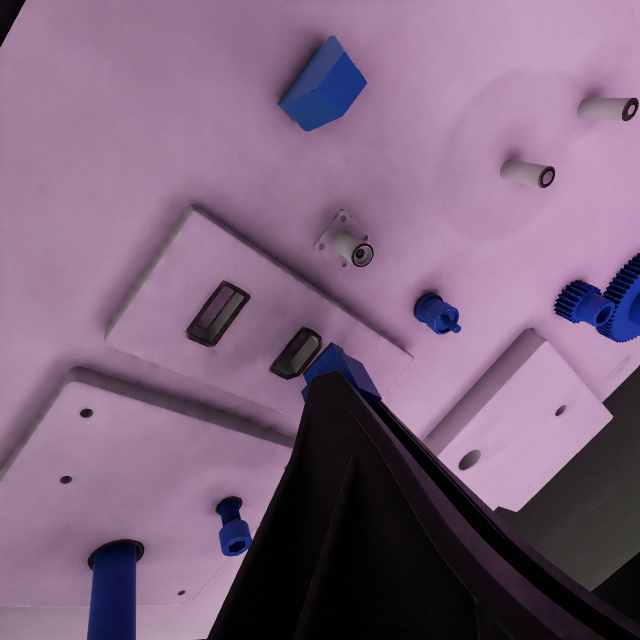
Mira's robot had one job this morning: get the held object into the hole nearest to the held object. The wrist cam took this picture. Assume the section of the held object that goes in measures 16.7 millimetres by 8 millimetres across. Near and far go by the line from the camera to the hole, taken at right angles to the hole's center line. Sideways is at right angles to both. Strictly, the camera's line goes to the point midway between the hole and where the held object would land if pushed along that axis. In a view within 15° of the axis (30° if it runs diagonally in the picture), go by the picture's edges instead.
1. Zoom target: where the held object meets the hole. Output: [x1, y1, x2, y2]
[250, 280, 370, 400]
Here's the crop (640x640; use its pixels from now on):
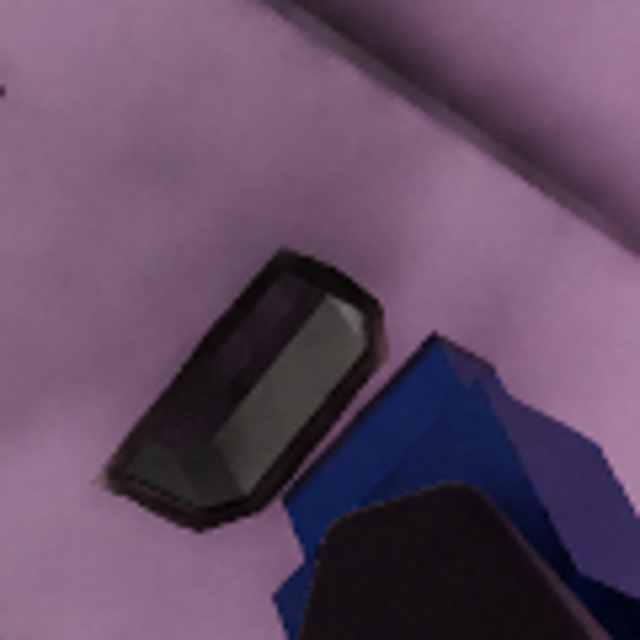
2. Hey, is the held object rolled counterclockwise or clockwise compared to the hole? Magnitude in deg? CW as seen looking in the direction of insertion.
Counterclockwise, 2°
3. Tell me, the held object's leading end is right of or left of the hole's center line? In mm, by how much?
Right, 6.9 mm
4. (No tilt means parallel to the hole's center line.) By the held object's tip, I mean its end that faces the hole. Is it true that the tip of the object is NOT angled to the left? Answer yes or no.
yes
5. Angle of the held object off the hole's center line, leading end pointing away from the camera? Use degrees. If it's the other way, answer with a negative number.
-3
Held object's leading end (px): (395, 435)
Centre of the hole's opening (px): (256, 401)
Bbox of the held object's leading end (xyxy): [288, 332, 492, 520]
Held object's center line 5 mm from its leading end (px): (417, 482)
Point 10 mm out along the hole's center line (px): (305, 480)
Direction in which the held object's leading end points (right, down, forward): [-0.29, -0.57, 0.77]
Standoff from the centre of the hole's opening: 9.4 mm
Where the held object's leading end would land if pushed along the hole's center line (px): (345, 364)
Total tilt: 7°
